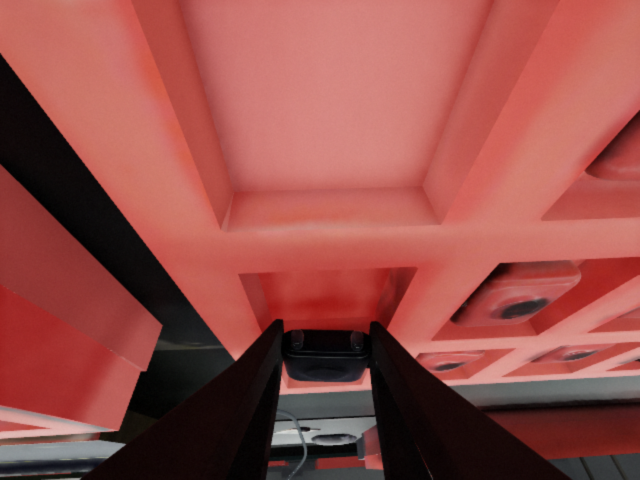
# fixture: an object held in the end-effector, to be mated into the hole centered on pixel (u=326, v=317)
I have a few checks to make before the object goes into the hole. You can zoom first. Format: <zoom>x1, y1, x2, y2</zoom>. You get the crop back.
<zoom>200, 160, 500, 460</zoom>
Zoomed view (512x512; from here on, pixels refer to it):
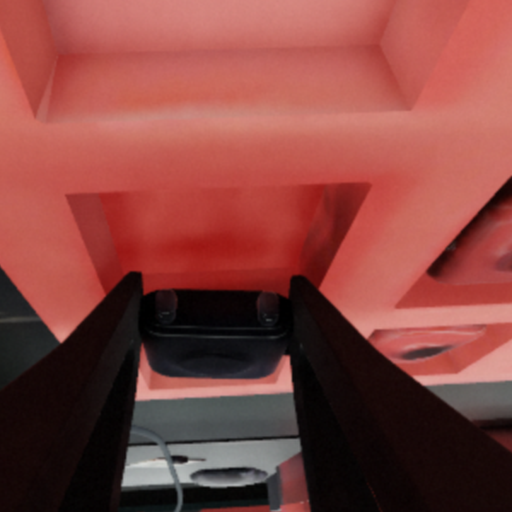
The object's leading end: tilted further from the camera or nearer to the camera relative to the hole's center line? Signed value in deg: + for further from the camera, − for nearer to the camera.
0.9
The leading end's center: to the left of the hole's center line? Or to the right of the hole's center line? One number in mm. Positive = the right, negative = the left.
-1
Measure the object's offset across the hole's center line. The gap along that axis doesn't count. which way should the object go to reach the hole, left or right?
right
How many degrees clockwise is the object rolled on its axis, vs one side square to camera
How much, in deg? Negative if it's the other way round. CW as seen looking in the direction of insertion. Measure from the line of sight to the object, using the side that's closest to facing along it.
1.3
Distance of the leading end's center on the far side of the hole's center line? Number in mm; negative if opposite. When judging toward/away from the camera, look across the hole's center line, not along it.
28
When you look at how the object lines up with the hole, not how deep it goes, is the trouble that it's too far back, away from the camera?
Yes
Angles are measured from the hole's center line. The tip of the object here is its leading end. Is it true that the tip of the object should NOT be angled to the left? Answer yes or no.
no
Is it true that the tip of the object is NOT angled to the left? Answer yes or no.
yes
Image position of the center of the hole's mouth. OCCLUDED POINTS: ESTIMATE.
[215, 267]
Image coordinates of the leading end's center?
[214, 320]
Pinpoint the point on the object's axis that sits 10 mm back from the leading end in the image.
[214, 364]
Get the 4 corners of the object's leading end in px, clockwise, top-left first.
[136, 285], [297, 289], [273, 347], [151, 344]
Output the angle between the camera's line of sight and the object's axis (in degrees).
71.1°
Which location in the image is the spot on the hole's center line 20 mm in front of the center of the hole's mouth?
[222, 374]
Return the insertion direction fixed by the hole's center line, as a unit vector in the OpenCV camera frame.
[-0.05, -0.77, 0.64]
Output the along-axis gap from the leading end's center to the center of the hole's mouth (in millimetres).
1 mm
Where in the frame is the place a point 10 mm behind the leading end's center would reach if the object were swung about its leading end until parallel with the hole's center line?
[216, 364]
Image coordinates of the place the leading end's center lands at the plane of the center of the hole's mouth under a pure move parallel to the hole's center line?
[214, 314]
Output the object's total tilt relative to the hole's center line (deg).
4.0°
